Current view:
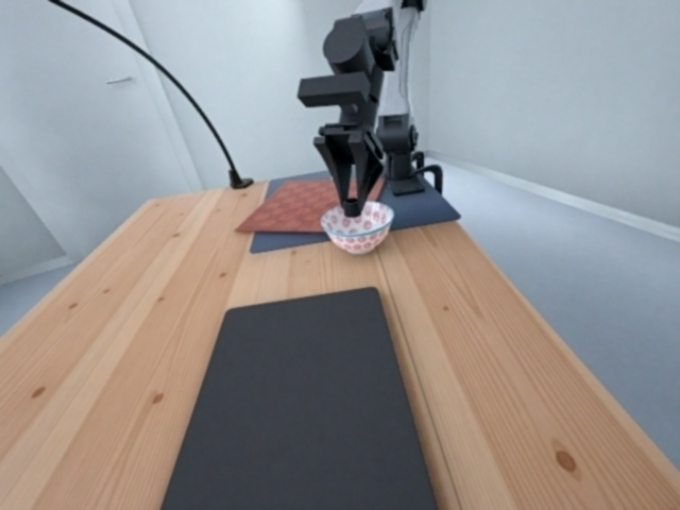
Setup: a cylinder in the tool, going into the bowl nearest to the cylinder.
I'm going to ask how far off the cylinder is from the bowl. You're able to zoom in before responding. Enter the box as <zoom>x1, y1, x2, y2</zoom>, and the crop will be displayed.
<zoom>250, 130, 410, 290</zoom>
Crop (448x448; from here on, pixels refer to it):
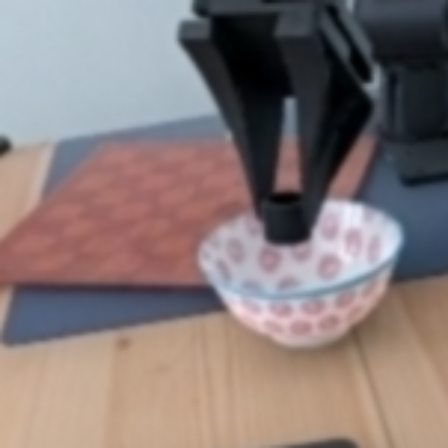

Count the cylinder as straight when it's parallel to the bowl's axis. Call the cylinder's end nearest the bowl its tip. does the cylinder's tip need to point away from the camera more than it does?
yes

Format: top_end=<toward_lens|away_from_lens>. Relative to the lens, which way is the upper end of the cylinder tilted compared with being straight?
top_end=away_from_lens

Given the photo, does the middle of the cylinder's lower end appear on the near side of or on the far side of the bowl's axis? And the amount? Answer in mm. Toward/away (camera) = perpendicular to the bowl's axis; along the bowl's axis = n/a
Hard to tell from this view: somewhere between 7.0 mm to the near side and 9.0 mm to the far side. I'd look again from closer, or from another side.

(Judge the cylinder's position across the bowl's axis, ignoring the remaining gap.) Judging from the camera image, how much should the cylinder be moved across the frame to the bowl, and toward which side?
6.5 mm toward the right

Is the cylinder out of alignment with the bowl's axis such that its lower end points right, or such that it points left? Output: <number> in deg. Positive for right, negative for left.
-4

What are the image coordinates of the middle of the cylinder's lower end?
(288, 238)

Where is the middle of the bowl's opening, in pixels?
(299, 242)

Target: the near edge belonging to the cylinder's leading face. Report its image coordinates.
(289, 246)

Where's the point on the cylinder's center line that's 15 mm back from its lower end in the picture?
(286, 213)

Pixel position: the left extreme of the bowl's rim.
(203, 255)

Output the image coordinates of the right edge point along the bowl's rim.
(397, 229)

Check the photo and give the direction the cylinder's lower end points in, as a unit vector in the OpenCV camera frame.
[0.08, 0.88, 0.46]

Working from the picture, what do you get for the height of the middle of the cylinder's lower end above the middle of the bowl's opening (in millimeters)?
2.1

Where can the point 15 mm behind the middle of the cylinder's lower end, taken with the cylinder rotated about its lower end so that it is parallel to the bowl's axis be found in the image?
(285, 215)

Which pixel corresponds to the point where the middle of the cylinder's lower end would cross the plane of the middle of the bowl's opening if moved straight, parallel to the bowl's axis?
(288, 241)
